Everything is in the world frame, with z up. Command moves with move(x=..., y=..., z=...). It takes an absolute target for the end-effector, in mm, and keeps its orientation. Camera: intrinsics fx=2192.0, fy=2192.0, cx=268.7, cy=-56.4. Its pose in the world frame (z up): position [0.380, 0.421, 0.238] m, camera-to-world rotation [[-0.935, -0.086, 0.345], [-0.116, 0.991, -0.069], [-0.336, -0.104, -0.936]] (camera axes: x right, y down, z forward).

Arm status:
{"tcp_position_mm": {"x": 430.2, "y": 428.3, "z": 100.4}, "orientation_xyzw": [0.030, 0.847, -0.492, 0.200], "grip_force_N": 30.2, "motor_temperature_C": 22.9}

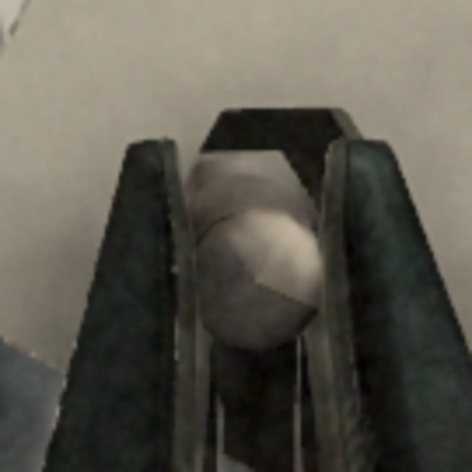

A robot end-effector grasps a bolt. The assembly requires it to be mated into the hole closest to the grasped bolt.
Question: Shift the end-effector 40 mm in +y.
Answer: move(x=430.2, y=468.3, z=100.4)
